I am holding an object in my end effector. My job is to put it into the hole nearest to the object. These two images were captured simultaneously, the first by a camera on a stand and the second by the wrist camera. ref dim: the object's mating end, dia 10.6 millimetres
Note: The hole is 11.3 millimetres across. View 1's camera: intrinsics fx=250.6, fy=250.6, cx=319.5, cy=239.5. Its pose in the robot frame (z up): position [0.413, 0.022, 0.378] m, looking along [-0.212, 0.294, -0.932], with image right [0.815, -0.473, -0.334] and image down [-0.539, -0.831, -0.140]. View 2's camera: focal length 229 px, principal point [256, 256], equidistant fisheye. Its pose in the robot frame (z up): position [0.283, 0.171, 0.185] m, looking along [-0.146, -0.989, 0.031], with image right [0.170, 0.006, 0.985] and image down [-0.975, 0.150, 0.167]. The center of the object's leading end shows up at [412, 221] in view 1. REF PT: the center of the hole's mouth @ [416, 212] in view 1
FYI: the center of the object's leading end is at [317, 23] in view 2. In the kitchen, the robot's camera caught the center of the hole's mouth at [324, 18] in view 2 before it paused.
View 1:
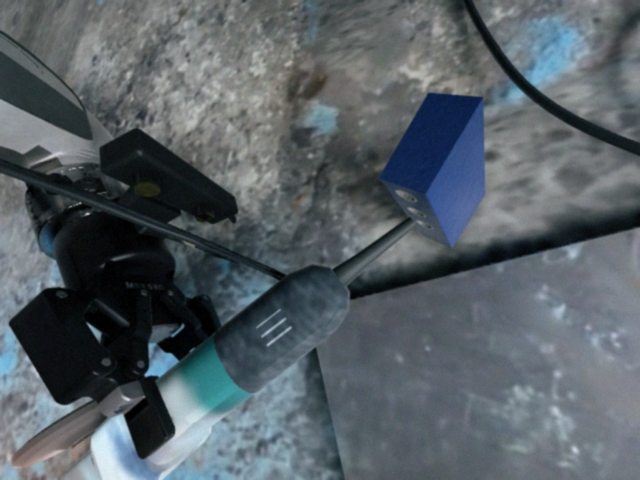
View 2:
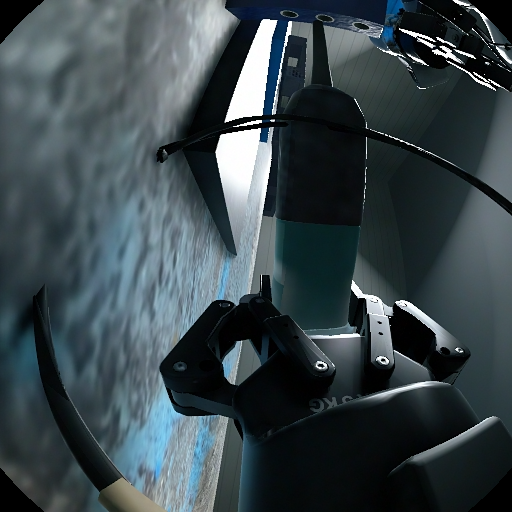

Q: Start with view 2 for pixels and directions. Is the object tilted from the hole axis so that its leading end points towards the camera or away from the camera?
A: away
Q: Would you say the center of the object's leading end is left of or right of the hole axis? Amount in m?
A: left, 0.0043 m
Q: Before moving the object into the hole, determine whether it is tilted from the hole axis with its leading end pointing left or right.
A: left
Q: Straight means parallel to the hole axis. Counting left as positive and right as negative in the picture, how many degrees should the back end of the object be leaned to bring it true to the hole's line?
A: 10°
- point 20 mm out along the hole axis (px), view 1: [400, 238]
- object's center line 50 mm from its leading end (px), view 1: [353, 267]
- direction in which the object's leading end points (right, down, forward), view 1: [0.79, -0.61, -0.04]
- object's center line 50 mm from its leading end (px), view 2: [321, 75]
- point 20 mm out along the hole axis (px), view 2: [320, 40]
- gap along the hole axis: 0.0056 m
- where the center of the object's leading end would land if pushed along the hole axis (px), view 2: [318, 17]
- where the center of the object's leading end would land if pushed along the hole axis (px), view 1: [416, 214]
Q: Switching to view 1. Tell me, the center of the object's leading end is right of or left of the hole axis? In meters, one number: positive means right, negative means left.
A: +0.0009
